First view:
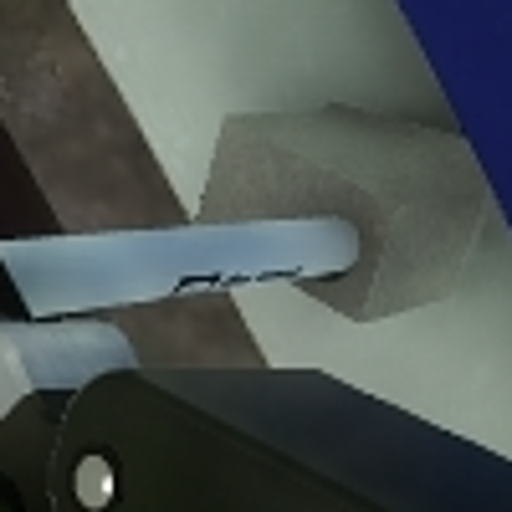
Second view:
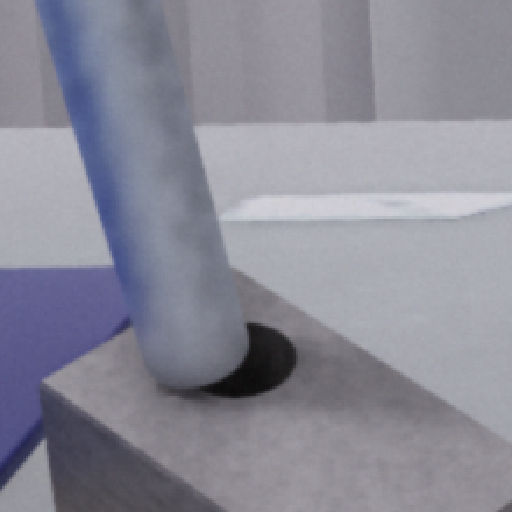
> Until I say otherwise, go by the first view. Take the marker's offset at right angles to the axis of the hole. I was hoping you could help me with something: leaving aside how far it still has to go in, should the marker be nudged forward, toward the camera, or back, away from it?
back

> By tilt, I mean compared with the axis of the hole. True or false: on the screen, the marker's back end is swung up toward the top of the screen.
True

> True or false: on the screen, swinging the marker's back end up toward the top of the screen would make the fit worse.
True

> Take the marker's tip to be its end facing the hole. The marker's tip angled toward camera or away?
away

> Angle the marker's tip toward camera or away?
toward

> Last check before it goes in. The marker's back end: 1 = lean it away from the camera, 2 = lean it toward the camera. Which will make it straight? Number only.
1

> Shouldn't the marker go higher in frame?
No

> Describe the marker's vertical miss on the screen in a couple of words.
Too far up

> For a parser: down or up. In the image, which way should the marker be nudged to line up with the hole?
down
